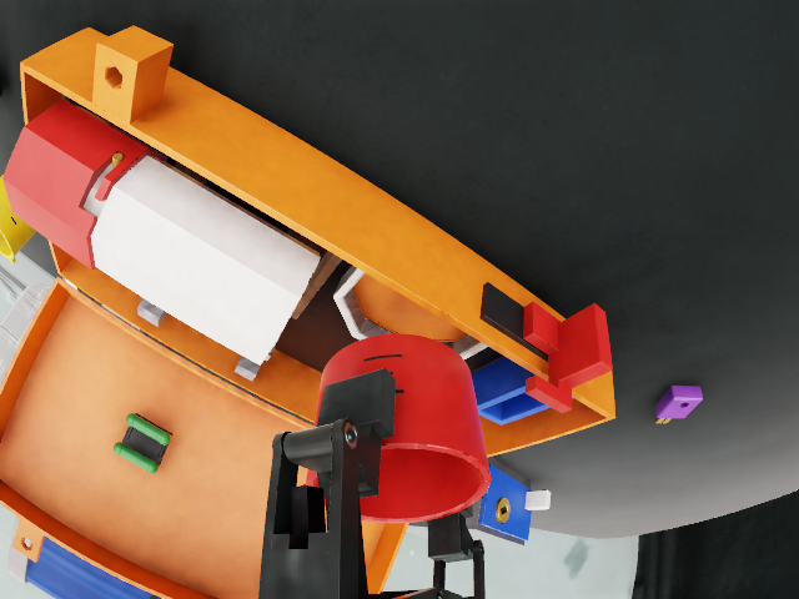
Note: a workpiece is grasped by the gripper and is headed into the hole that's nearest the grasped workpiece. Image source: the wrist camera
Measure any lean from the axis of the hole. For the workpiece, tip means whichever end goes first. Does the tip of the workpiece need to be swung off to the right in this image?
Yes.

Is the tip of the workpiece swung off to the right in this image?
No.

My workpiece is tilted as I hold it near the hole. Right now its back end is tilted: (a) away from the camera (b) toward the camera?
b

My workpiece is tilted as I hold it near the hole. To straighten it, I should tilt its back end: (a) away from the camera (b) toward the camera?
a

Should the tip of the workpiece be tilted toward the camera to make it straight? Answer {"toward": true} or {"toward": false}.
{"toward": true}
